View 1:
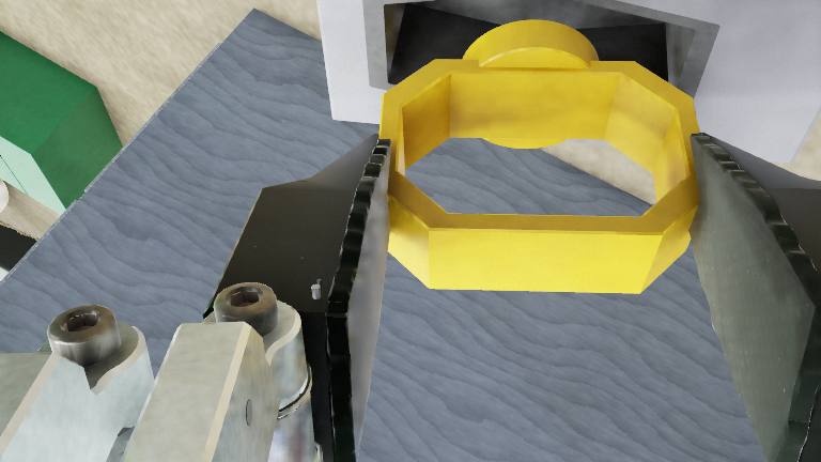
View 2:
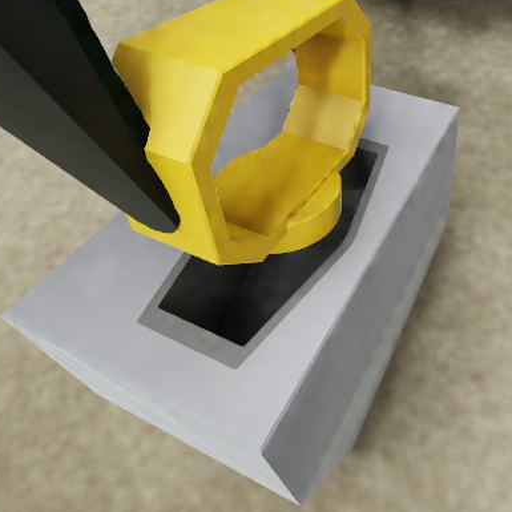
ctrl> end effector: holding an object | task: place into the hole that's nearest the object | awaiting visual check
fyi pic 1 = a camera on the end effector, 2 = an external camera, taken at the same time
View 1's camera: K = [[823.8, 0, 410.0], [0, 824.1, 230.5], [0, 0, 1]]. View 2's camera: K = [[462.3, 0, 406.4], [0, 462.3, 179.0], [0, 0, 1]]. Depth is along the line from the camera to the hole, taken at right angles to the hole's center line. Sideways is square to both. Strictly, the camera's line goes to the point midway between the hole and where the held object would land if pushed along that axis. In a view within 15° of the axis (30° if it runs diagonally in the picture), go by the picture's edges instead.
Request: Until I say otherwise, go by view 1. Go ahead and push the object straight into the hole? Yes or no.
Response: No. Swing the object's back end 6° left, pivoting on its leading end. Then slide it straight in.

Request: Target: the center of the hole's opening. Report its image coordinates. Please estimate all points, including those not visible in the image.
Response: (531, 58)

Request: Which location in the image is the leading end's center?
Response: (528, 73)

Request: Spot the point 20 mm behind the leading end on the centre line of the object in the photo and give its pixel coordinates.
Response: (533, 162)

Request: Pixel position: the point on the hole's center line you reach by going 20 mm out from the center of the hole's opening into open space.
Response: (523, 143)

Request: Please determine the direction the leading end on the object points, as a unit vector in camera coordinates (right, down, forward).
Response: [0.04, -0.82, 0.57]

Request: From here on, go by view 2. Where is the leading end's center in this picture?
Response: (281, 208)

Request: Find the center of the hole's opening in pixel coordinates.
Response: (284, 219)

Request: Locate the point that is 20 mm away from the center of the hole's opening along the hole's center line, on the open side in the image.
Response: (264, 145)

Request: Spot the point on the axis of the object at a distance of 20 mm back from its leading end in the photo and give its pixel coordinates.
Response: (267, 124)

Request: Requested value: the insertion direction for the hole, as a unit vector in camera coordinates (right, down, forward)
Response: [-0.01, 0.70, 0.71]

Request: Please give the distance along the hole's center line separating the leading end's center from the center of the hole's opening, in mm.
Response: 3.6

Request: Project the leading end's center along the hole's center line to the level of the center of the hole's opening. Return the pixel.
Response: (284, 220)

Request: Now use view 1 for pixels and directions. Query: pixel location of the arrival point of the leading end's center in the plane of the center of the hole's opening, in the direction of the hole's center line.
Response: (529, 58)

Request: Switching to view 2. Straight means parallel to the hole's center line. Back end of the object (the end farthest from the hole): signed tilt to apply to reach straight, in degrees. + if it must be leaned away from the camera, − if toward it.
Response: -4°
